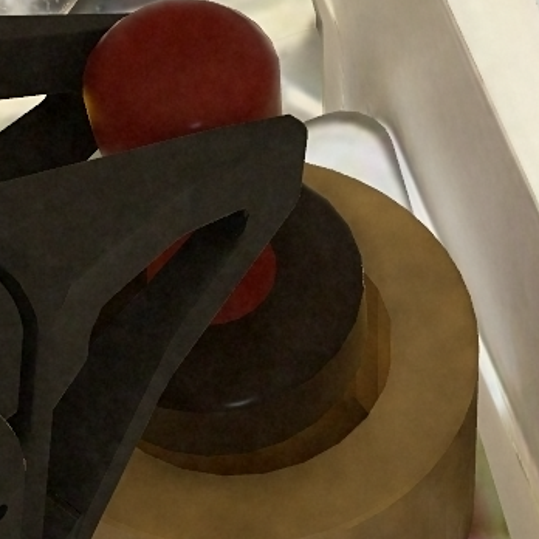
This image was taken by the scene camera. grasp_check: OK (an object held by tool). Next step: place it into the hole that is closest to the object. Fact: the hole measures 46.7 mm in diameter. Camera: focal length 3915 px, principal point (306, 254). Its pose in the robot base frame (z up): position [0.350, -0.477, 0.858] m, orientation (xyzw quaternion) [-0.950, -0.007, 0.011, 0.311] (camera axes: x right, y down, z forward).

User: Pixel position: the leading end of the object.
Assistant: (221, 332)

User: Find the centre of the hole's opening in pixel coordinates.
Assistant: (237, 344)

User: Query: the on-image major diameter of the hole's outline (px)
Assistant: 313 px

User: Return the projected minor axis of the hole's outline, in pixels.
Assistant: 255 px

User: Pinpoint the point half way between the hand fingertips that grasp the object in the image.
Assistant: (224, 103)

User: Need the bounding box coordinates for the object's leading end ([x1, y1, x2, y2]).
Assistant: [74, 210, 368, 460]

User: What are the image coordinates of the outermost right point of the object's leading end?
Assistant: (368, 320)

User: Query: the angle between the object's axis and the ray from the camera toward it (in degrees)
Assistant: 33°

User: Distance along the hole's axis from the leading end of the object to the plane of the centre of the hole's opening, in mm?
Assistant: 5.2 mm

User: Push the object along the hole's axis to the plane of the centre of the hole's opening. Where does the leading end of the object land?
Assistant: (222, 352)

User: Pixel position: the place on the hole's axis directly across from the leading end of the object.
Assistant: (236, 324)

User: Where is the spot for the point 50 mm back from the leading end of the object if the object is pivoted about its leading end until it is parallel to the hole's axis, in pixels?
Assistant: (208, 124)

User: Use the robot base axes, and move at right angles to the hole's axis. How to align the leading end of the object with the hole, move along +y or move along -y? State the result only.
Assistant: +y

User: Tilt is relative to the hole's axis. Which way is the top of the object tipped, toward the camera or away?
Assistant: toward

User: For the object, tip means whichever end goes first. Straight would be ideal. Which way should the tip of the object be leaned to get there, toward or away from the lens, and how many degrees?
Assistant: Toward the lens, 2°

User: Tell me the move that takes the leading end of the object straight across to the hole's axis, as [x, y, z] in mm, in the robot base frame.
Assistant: [2.2, 1.5, 0.0]

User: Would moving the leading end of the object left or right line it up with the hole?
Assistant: right

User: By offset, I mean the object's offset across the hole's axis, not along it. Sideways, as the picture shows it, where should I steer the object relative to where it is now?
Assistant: Further right

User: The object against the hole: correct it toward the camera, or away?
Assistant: away

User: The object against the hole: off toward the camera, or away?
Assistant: toward the camera

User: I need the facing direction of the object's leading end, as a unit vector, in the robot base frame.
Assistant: [0.05, 0.05, -1.00]

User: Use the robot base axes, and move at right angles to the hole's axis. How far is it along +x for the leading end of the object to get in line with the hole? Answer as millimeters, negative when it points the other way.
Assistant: 2.2

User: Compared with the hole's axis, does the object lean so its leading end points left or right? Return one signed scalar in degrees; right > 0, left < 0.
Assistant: 3

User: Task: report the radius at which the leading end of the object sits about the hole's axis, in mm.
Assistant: 2.6 mm
